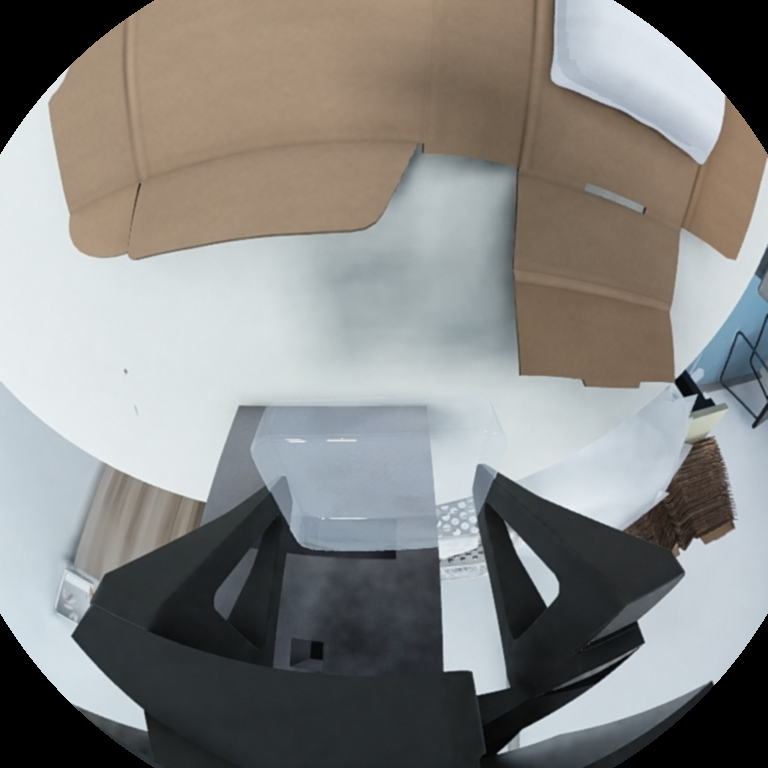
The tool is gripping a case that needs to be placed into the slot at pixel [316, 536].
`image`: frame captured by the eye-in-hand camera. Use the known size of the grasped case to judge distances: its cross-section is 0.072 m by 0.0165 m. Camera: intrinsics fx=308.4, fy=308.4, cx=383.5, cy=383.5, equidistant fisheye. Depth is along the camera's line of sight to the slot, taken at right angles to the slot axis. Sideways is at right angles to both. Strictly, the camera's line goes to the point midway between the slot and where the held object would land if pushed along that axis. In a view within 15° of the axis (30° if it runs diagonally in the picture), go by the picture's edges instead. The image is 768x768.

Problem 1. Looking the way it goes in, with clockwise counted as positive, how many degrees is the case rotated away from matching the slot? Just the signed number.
-2
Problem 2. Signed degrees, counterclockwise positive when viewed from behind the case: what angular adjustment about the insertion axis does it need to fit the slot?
-2
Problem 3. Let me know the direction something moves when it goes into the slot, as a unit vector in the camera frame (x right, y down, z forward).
[0.02, 0.69, 0.72]
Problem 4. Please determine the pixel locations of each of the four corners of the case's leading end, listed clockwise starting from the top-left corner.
(313, 518), (453, 513), (459, 545), (309, 550)
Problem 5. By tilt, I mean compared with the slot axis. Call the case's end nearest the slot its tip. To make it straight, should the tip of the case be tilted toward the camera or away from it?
The tip should be tilted 9° away from the camera.
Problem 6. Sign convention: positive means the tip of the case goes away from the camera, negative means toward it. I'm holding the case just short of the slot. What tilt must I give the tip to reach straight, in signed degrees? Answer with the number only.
9
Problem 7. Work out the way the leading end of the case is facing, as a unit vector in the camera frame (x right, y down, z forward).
[0.02, 0.80, 0.60]
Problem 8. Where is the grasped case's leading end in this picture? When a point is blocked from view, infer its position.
(383, 534)
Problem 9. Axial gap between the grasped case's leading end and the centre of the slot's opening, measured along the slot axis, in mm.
6.3 mm
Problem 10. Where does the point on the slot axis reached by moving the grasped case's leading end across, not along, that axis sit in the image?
(313, 532)
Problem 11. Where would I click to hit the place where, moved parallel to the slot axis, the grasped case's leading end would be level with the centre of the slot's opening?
(384, 537)
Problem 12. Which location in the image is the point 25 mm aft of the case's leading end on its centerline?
(382, 506)
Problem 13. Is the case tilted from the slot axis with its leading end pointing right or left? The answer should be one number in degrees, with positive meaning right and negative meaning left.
-4
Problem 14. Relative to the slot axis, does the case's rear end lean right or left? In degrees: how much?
4 degrees right
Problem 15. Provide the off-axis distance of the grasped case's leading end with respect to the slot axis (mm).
31.6
